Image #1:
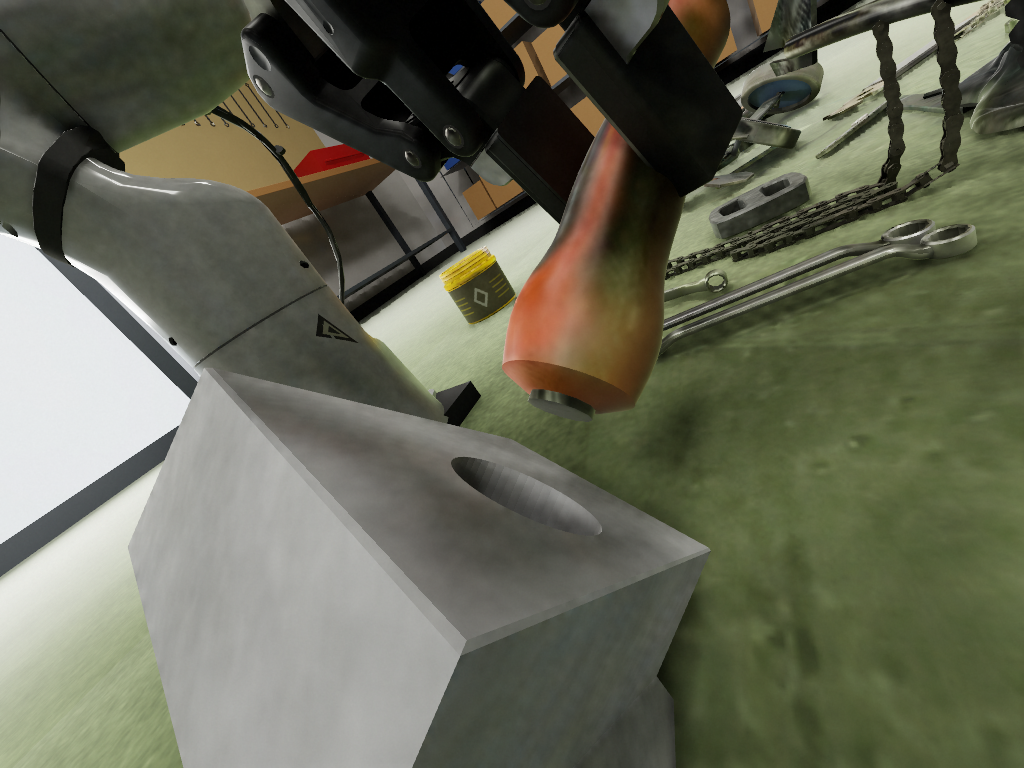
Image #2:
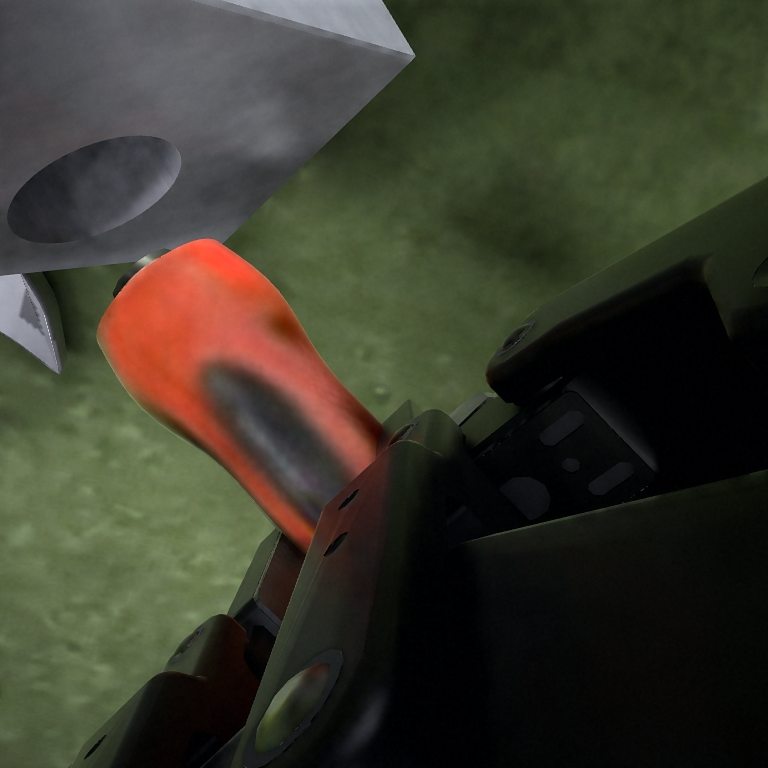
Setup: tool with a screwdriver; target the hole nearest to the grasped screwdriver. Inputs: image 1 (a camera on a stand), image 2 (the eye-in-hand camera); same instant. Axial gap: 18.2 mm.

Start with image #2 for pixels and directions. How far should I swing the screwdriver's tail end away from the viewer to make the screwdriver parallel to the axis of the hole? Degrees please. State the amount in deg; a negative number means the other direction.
3

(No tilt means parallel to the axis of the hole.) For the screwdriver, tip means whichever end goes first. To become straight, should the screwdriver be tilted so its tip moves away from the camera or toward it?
It should be tilted so its tip moves toward the camera.

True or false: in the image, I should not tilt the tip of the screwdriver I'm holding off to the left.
True
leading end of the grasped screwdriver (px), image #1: [559, 410]
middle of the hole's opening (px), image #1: [525, 491]
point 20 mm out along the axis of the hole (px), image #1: [564, 402]
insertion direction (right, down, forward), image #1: [-0.40, 0.92, 0.00]
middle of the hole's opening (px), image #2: [98, 192]
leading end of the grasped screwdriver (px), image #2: [144, 276]
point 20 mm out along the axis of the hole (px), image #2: [149, 285]
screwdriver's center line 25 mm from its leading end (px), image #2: [235, 375]
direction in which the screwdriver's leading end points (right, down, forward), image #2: [-0.68, -0.72, 0.09]
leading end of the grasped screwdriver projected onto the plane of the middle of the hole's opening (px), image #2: [98, 192]
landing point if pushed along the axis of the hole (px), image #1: [524, 491]

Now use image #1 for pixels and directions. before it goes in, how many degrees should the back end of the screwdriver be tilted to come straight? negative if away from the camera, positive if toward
+12°

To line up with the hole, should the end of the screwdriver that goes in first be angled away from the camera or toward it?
away

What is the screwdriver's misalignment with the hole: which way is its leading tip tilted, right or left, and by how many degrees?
Right, 6 degrees
